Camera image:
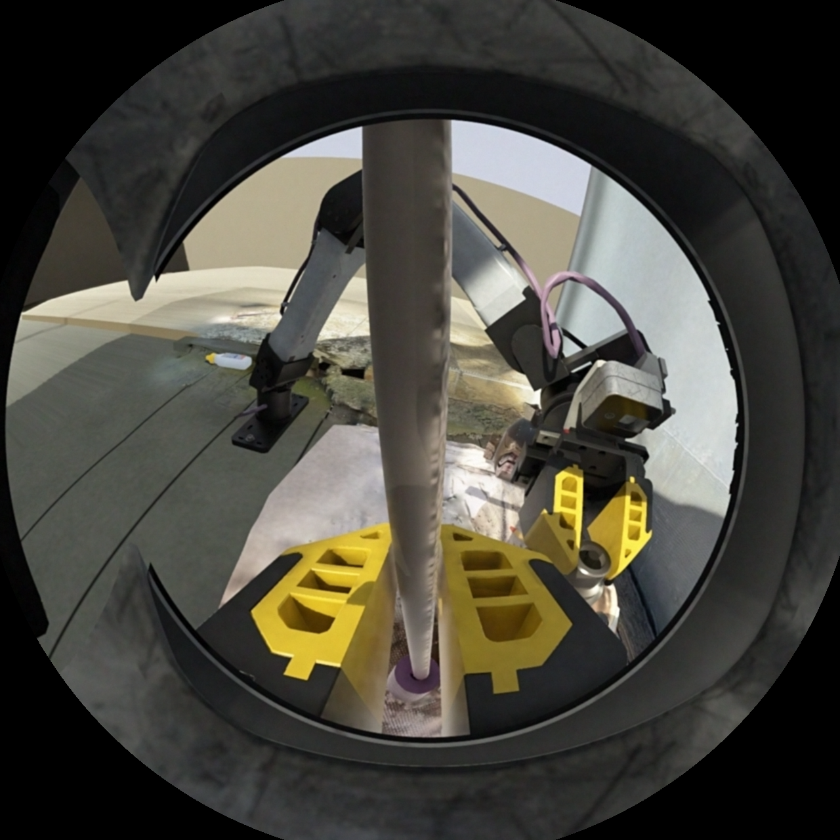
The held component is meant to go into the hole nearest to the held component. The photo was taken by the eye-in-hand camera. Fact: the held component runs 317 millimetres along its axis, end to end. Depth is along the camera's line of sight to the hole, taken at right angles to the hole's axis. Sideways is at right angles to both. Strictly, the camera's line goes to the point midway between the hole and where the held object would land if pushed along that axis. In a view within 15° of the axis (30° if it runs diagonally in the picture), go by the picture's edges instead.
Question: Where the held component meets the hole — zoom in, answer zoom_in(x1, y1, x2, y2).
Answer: zoom_in(370, 610, 470, 710)
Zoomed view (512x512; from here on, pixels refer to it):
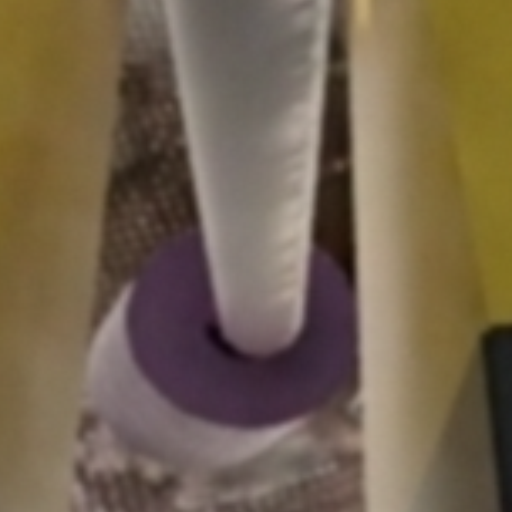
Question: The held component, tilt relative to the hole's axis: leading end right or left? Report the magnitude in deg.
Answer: right, 6 deg
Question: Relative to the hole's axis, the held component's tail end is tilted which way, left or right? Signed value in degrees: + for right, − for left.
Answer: -6
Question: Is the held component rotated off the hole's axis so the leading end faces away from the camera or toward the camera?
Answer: away
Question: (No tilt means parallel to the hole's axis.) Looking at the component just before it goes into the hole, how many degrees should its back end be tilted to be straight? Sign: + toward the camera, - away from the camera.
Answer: -12°
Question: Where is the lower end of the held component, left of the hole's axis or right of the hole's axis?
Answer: right
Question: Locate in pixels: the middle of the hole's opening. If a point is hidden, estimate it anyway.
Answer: x=245, y=322
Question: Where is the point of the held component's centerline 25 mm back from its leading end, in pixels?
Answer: x=260, y=294
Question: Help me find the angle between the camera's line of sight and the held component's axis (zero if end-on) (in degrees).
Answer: 9 deg
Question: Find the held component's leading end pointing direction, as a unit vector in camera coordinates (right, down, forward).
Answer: [0.00, 0.84, 0.54]
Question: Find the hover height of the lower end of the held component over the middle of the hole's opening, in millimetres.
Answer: 1.5 mm
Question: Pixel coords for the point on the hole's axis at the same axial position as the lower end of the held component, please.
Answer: x=247, y=320
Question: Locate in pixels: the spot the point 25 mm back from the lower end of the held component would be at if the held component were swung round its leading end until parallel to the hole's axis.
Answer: x=300, y=279
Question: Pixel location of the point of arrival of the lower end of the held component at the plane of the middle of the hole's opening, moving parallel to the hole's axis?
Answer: x=257, y=323
